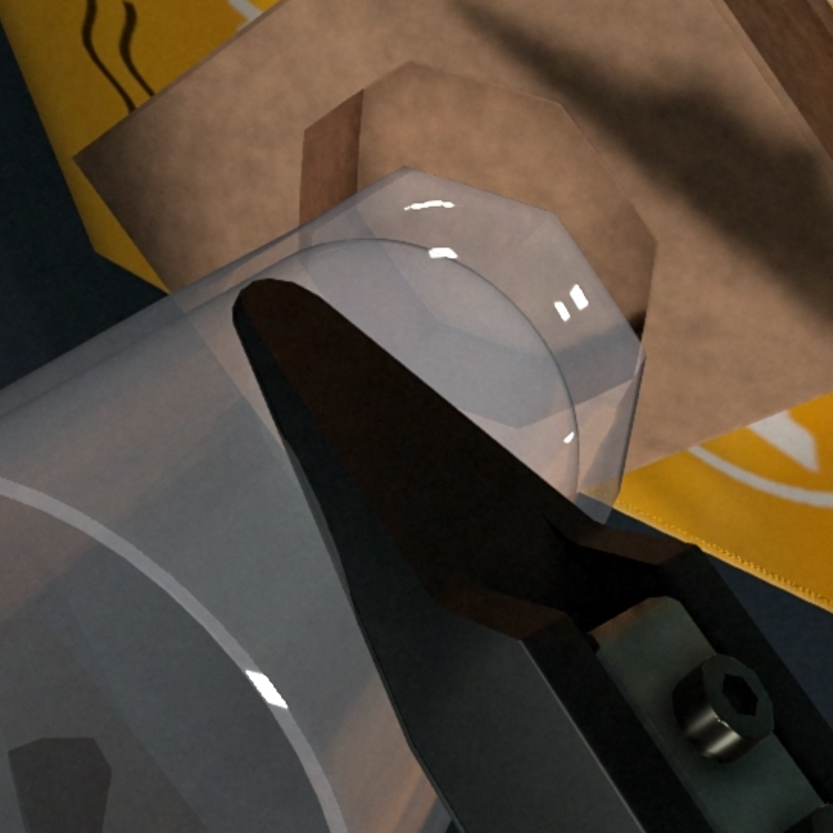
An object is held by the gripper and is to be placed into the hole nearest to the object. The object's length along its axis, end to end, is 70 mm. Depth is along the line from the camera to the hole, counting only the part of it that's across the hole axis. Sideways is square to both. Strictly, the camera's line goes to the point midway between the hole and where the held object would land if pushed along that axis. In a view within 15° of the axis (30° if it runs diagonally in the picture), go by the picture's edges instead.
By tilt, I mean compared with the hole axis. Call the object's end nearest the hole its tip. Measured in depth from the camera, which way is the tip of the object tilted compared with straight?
Away from the camera

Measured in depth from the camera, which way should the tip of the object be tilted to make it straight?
Toward the camera

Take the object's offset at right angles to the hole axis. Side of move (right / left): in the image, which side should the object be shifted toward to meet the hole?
Left

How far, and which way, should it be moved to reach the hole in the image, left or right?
7.0 mm left

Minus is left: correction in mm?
-7.0 mm
